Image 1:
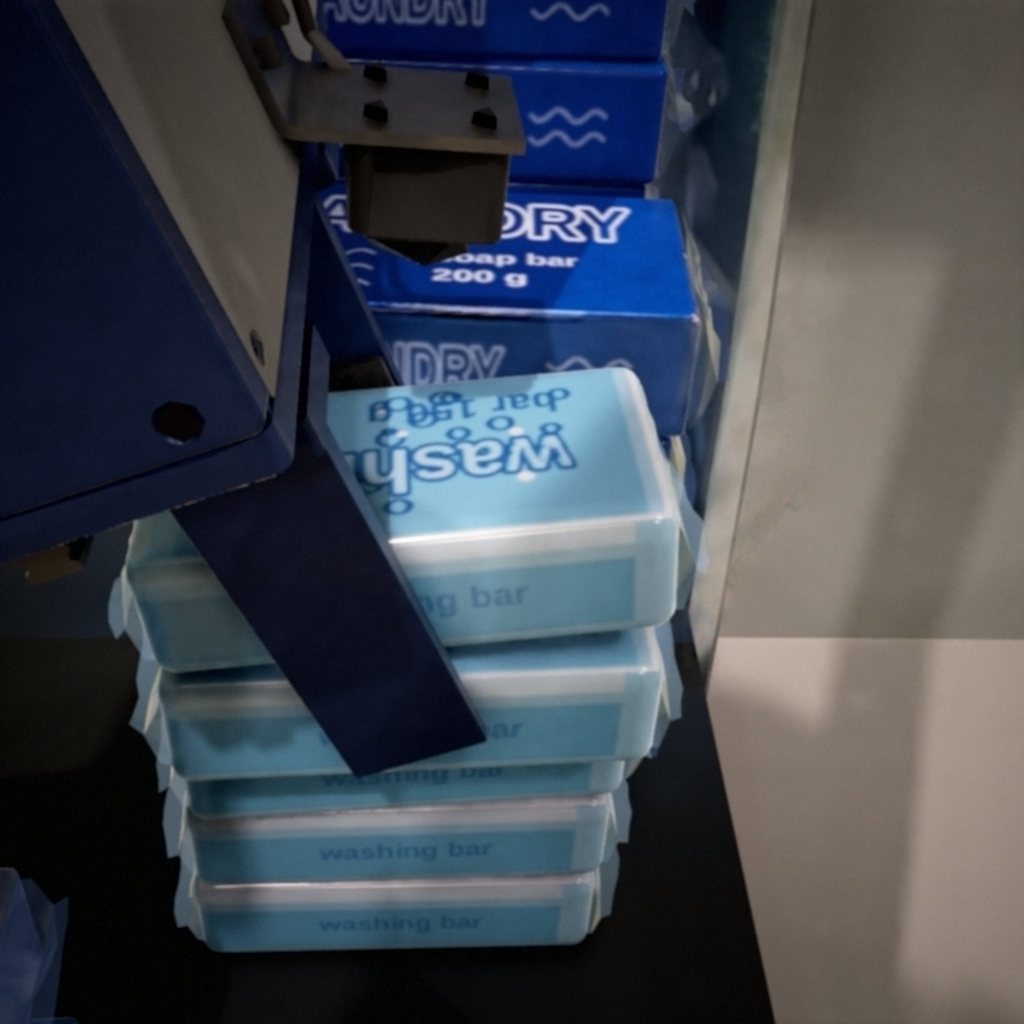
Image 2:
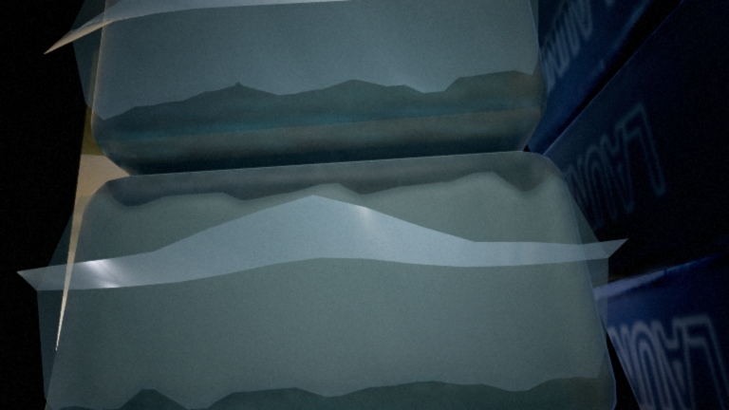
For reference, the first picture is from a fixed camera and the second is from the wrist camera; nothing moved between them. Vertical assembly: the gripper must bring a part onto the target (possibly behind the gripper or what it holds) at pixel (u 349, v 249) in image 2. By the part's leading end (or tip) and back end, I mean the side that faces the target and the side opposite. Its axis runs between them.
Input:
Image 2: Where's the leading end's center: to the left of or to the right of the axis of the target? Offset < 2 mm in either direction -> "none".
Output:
none

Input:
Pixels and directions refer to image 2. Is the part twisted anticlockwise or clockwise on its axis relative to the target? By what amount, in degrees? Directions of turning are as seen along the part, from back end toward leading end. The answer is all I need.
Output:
0.8° clockwise

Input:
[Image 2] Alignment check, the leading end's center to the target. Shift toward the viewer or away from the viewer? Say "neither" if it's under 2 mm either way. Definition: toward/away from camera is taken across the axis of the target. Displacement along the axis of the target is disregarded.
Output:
neither

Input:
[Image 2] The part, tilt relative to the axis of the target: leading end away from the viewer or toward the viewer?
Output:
Away

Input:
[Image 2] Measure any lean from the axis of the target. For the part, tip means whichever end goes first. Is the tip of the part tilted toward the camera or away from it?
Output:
away

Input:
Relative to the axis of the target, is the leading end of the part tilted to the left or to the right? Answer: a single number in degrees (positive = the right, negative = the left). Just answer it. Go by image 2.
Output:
+0.8
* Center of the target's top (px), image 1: (412, 589)
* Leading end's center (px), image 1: (415, 567)
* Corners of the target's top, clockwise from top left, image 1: (187, 521), (620, 510), (661, 664), (161, 684)
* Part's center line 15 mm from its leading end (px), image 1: (407, 509)
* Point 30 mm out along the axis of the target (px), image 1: (411, 470)
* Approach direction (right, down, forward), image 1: [-0.05, 0.78, 0.62]
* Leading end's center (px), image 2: (349, 282)
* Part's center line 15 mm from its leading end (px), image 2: (352, 365)
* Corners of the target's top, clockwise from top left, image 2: (90, 155), (548, 119), (448, 285), (274, 298)
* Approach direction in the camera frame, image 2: [-0.07, -0.94, 0.33]
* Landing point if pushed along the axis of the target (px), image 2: (347, 250)
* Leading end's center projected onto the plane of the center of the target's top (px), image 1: (415, 590)

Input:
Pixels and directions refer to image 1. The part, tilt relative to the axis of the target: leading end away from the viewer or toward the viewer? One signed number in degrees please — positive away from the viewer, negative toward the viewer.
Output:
+0.7
